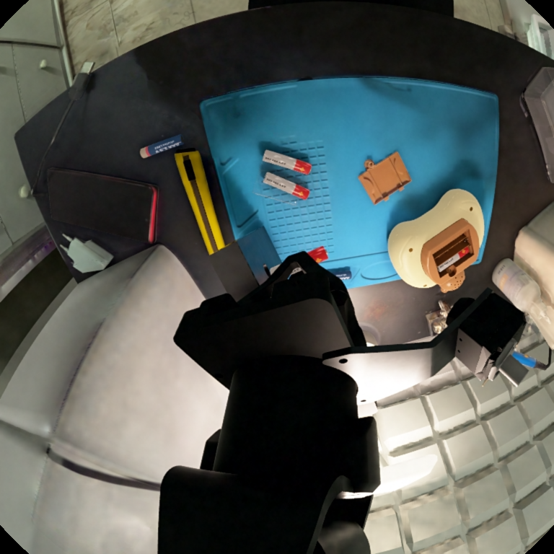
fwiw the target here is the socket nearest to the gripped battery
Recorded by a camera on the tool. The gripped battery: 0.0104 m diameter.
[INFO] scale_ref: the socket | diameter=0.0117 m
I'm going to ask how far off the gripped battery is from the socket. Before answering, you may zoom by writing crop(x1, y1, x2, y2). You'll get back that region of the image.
crop(220, 230, 320, 330)
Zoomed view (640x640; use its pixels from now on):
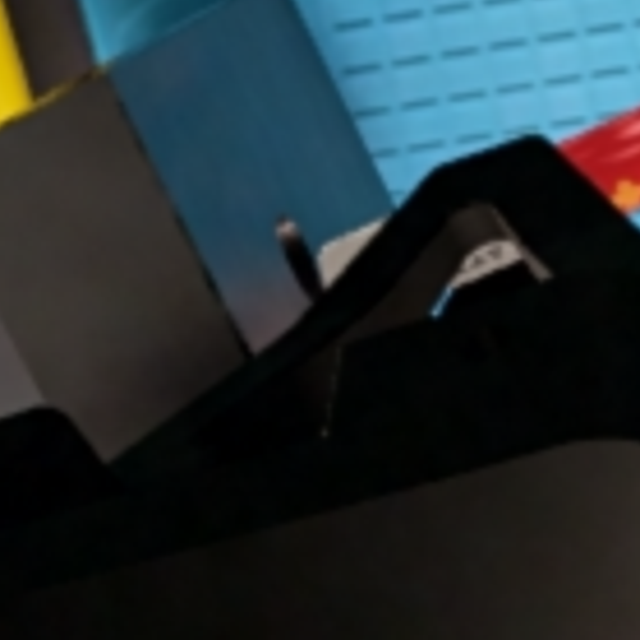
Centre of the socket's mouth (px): [300, 260]
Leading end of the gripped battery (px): [337, 288]
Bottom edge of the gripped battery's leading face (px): [354, 329]
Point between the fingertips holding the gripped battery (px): [511, 199]
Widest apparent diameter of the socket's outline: 99 px
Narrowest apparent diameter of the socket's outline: 25 px
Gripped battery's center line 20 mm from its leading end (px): [492, 221]
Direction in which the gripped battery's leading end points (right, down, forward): [-0.90, 0.39, 0.22]
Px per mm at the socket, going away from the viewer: 2.1
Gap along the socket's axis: 3.1 mm
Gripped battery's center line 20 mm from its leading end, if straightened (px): [491, 219]
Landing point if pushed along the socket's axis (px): [314, 299]

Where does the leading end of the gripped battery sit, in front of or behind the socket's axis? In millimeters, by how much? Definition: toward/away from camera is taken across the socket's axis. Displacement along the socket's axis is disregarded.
1.7 mm in front

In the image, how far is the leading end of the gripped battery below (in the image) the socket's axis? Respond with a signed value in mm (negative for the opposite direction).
4.8

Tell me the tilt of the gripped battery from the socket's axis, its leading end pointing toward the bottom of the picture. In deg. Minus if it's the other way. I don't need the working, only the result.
0

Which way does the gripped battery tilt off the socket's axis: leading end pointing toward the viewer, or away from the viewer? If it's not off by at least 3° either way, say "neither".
neither
